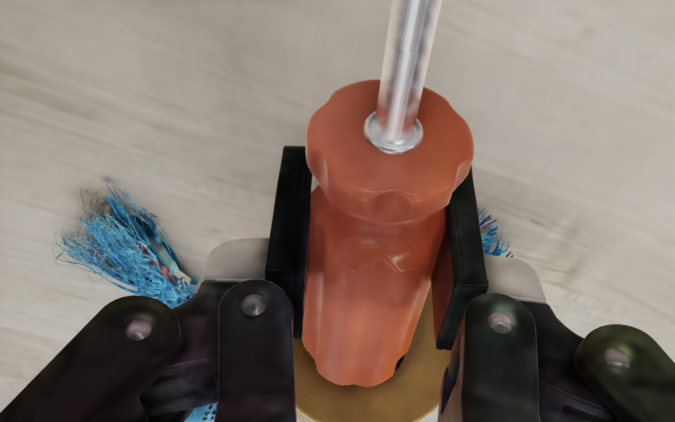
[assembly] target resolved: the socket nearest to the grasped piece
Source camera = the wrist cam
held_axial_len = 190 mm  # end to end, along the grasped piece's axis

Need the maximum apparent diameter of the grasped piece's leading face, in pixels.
95 px

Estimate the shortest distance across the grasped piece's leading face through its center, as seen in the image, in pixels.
86 px

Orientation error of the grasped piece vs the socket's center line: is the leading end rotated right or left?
left

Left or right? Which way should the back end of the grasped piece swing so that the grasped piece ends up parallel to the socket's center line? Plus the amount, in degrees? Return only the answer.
left, 2.0 degrees

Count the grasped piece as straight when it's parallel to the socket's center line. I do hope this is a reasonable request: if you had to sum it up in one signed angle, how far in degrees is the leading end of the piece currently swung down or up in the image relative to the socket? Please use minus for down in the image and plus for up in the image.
-13.2°

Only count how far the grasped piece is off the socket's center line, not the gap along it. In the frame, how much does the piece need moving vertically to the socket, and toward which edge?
6.3 mm, toward the top edge

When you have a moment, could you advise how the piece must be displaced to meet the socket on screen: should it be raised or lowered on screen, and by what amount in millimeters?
Raised, 6.3 mm

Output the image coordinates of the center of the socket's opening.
(365, 325)

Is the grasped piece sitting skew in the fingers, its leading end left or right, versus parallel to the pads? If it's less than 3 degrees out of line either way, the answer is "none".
none

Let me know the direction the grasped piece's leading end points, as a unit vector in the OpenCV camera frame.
[-0.05, 0.60, 0.80]

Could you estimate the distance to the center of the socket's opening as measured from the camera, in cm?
18.9 cm

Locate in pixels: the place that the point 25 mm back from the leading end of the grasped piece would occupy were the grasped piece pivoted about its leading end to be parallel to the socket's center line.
(359, 321)

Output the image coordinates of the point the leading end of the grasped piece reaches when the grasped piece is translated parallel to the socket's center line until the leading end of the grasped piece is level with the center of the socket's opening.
(354, 346)

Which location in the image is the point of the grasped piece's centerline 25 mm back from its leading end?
(362, 299)

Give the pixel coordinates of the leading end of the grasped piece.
(354, 342)

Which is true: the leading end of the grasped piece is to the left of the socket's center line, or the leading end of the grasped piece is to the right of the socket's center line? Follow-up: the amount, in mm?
left, 3.3 mm

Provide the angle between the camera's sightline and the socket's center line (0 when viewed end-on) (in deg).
14.0 degrees
